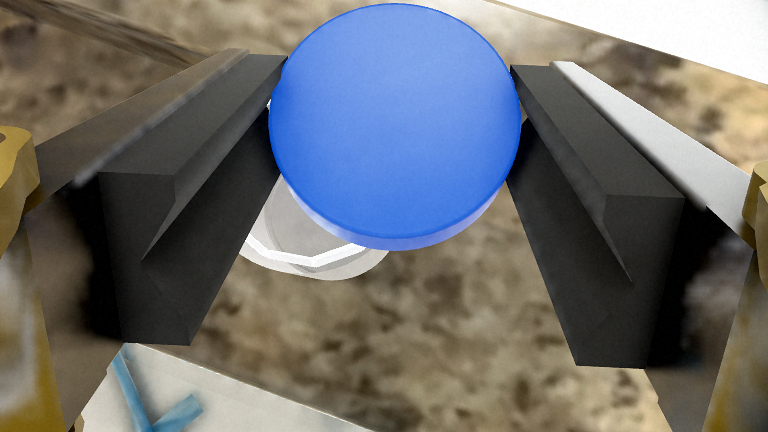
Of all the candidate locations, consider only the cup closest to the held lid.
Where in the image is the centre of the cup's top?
(305, 166)
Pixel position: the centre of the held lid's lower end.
(394, 135)
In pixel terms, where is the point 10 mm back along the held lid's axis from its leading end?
(394, 114)
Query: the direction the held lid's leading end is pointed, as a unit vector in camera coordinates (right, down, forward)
[0.01, 0.25, 0.97]
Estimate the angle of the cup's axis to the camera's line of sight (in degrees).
16°
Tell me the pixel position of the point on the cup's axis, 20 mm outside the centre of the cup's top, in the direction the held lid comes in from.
(289, 139)
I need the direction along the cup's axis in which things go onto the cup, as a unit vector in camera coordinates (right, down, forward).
[0.03, 0.16, 0.99]
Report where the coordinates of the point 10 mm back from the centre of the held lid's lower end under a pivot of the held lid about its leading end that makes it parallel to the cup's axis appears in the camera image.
(393, 119)
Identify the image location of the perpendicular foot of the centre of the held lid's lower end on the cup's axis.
(300, 158)
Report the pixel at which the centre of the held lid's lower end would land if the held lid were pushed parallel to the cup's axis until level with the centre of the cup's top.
(394, 145)
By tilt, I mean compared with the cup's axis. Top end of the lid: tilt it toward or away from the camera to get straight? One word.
toward
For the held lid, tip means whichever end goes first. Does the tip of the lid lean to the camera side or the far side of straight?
It leans to the camera side, by 4°.
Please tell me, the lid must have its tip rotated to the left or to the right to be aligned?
To the right.
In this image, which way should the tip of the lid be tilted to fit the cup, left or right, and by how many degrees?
Right, 3 degrees
